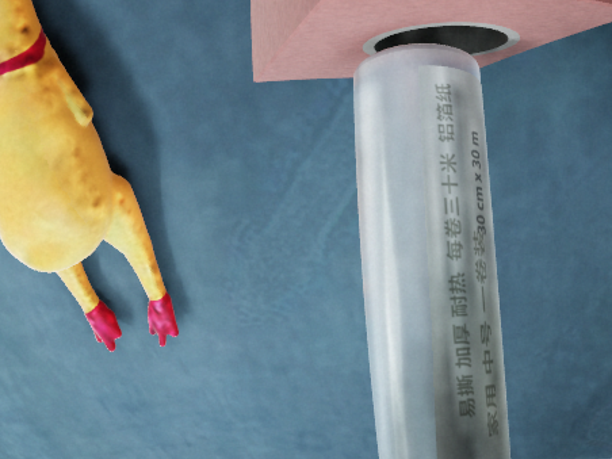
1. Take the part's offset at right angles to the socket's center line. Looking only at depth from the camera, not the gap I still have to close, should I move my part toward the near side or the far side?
Toward the far side.
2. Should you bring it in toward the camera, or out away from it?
Out away from it
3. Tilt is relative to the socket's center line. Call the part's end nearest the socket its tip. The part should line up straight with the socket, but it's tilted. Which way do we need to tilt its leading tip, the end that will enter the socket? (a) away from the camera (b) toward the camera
b
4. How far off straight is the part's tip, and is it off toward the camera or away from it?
13°, away from the camera
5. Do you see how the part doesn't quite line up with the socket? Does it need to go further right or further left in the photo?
It needs to go further right.
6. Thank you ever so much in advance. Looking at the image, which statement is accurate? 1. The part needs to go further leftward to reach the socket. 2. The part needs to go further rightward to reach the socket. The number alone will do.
2
